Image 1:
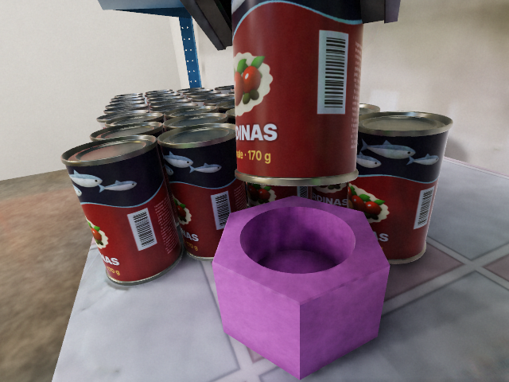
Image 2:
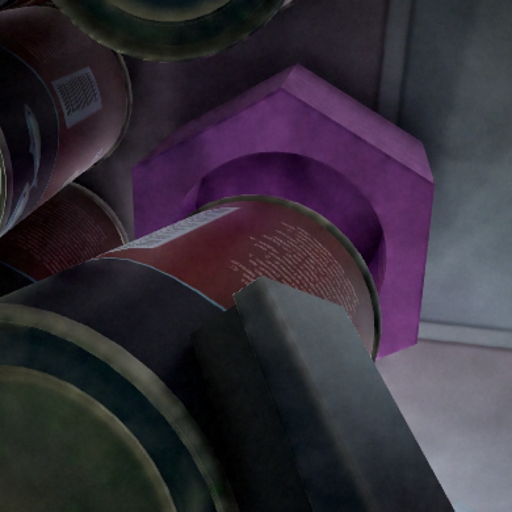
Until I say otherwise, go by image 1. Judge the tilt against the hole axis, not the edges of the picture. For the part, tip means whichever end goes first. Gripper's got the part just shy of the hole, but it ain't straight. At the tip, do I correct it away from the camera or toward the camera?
Away
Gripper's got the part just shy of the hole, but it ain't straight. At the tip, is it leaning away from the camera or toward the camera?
Toward
